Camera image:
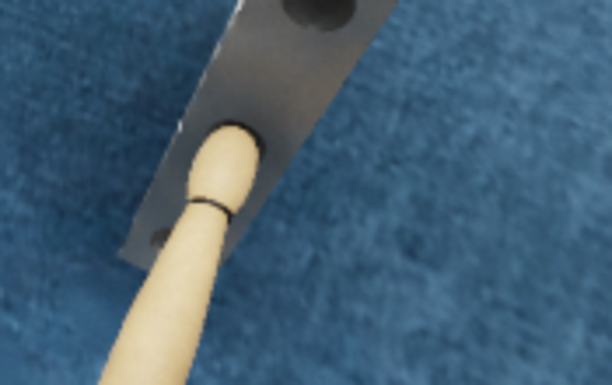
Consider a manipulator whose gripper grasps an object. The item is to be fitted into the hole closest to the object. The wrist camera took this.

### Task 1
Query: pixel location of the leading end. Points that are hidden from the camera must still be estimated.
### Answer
[239, 130]
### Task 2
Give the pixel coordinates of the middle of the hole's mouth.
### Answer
[235, 144]
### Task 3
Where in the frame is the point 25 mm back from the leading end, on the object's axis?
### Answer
[203, 223]
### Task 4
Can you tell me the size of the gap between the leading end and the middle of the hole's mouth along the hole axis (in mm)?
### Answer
4.7 mm
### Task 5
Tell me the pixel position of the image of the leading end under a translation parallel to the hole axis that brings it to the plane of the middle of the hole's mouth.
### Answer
[244, 117]
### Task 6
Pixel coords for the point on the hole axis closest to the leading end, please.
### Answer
[230, 157]
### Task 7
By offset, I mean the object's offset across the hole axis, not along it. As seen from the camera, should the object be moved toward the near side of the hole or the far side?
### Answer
far
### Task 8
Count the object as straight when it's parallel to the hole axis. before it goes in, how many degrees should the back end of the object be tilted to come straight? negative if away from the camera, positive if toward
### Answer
+15°
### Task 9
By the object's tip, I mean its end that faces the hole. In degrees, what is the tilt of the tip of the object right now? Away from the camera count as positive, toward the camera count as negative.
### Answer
-15°
